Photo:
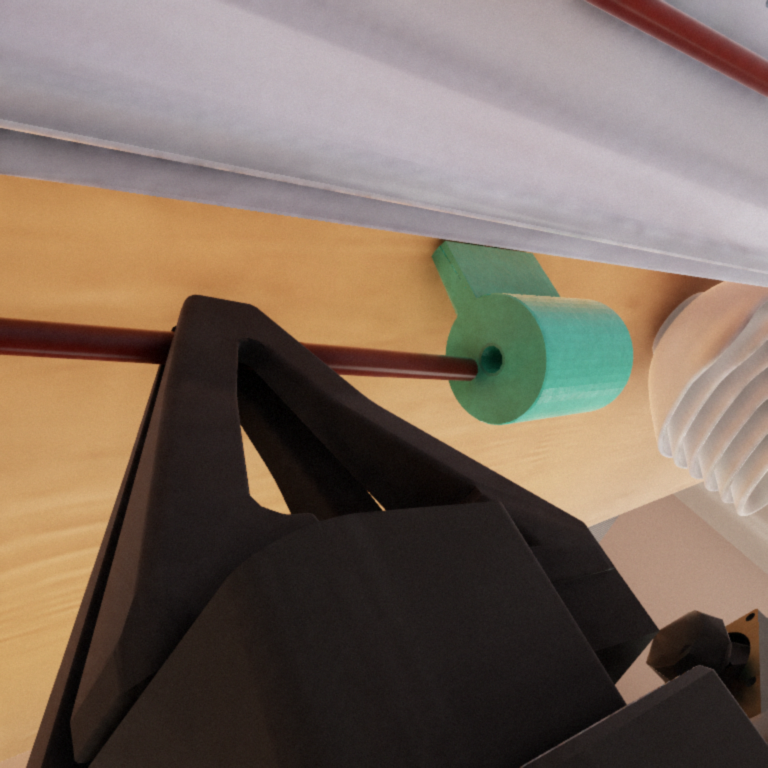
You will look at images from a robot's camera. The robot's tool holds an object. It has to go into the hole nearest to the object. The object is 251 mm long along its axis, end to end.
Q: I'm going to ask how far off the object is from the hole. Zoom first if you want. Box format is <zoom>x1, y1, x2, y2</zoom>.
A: <zoom>360, 270, 500, 410</zoom>
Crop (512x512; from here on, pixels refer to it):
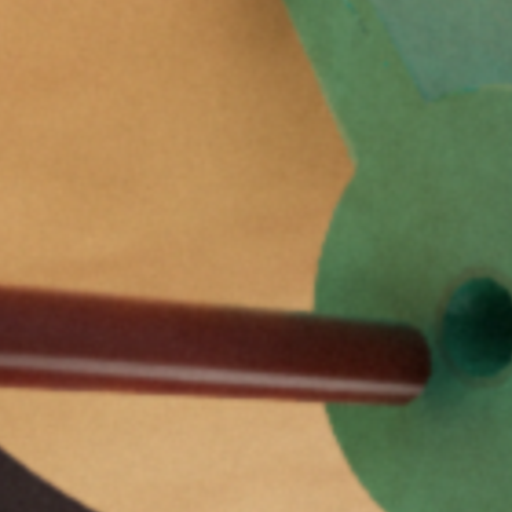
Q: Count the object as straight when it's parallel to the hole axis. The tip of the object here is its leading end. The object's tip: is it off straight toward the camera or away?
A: Away, by 4°.
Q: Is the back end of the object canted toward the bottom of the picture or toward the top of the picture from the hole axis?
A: up
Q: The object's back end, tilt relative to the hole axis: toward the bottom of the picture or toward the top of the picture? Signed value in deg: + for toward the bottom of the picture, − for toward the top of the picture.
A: -5
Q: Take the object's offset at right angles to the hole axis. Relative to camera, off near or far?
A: Far
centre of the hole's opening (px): (481, 327)
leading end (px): (397, 363)
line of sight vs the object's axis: 39°
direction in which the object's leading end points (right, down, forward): [0.73, 0.03, 0.69]
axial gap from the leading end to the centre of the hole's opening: 1.8 mm
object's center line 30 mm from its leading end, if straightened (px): (90, 380)
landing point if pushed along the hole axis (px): (413, 362)
